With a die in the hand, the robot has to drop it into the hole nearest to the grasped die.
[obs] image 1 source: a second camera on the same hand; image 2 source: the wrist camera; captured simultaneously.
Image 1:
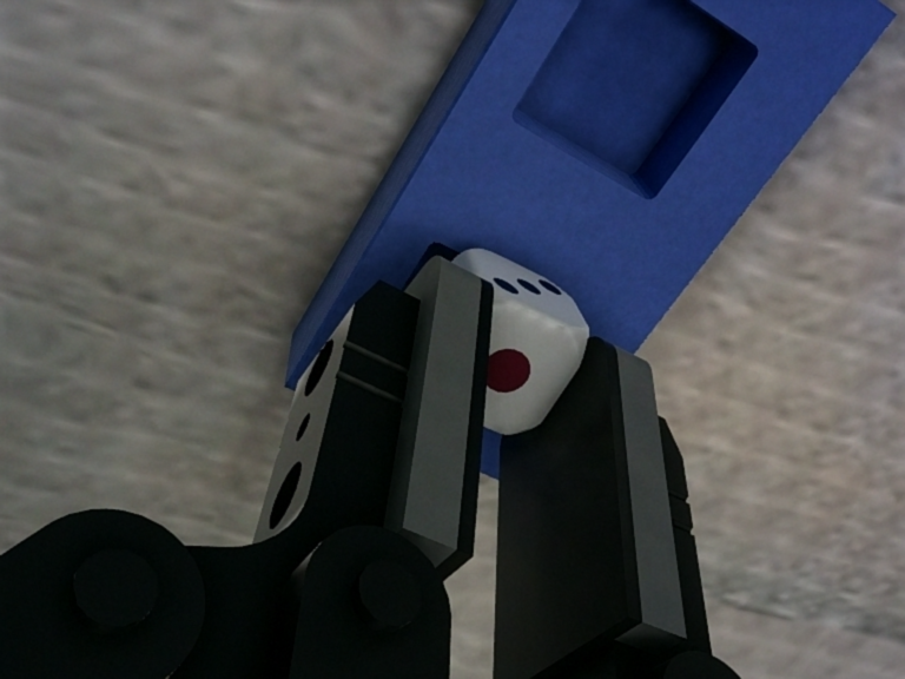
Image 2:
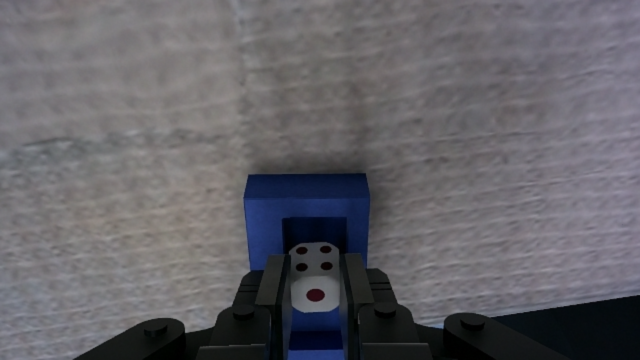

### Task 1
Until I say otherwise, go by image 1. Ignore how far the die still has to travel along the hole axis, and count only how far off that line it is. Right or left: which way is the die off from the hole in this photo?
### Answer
It's off to the right.
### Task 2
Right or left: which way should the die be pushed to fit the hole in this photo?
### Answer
It should be pushed to the left.
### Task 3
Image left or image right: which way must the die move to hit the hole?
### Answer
Image left
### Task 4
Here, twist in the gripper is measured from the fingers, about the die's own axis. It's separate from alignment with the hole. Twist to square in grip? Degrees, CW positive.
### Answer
+2°
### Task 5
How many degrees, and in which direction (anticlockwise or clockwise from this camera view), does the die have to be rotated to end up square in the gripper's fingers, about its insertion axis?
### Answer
2°, clockwise
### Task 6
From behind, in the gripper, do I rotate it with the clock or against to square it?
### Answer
with
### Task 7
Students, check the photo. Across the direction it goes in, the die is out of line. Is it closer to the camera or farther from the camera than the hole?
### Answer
Closer
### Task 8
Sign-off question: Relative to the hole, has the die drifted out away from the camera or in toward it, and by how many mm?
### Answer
In toward the camera, 3.9 mm
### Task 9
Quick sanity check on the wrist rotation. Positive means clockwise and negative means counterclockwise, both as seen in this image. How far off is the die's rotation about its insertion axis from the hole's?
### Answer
-2°
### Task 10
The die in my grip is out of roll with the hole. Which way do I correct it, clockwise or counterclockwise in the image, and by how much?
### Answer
Clockwise, by 2°.
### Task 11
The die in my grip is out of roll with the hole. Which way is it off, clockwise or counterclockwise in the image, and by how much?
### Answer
Counterclockwise, by 2°.
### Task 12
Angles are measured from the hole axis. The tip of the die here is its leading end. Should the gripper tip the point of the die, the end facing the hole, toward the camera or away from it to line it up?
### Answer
Toward the camera
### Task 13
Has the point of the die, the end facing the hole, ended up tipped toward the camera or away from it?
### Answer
Away from it
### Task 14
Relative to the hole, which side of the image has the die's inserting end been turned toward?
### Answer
Left
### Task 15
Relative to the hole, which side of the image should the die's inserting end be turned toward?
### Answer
Right
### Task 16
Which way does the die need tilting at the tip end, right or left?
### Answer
Right
